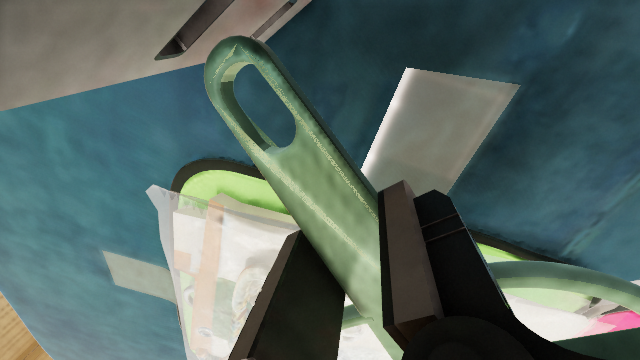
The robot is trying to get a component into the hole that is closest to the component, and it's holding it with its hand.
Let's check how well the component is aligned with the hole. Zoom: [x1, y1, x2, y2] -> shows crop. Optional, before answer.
[20, 0, 380, 360]
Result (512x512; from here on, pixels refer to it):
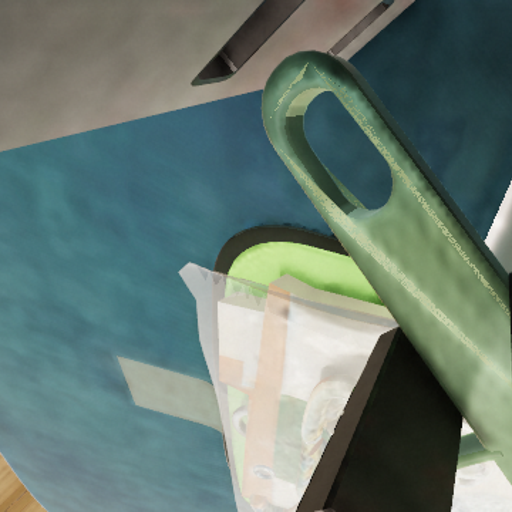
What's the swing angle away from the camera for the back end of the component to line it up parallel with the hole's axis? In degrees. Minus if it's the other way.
10
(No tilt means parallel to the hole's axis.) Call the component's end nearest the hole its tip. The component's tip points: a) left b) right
b
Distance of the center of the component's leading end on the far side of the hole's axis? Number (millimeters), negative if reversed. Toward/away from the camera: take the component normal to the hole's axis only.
-0.4
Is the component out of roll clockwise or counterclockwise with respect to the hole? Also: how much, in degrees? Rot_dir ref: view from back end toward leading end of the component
0°
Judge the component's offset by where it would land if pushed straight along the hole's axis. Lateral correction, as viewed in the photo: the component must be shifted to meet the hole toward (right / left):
Left
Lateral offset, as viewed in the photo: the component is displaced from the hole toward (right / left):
Right
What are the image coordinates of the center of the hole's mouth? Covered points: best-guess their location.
(256, 32)
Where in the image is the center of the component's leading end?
(287, 65)
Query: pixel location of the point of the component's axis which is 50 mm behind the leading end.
(454, 312)
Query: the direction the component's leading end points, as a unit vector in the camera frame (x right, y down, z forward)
[-0.55, -0.81, -0.20]
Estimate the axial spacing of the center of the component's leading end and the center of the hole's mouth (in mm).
6.0 mm
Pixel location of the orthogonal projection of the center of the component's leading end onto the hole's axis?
(283, 69)
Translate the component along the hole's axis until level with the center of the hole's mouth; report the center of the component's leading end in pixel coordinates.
(259, 29)
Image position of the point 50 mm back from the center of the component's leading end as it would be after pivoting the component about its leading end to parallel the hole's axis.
(455, 289)
